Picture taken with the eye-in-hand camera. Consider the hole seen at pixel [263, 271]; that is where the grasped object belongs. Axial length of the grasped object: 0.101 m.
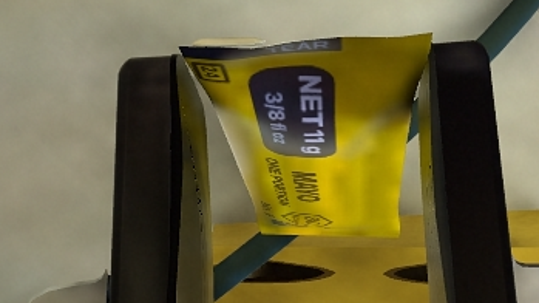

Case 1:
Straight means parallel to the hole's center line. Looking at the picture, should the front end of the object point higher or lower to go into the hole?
lower
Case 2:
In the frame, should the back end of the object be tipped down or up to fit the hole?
up
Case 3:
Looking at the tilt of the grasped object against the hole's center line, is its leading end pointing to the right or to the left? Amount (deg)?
6.3 deg left
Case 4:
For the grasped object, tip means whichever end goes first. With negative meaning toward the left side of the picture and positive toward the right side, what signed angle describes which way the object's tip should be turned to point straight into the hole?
+6.3°
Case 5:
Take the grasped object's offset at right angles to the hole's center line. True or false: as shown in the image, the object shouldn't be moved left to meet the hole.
False
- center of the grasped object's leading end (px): (329, 234)
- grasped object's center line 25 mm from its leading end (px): (326, 204)
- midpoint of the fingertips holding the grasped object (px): (308, 75)
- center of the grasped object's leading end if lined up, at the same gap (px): (235, 236)
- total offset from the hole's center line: 20.6 mm
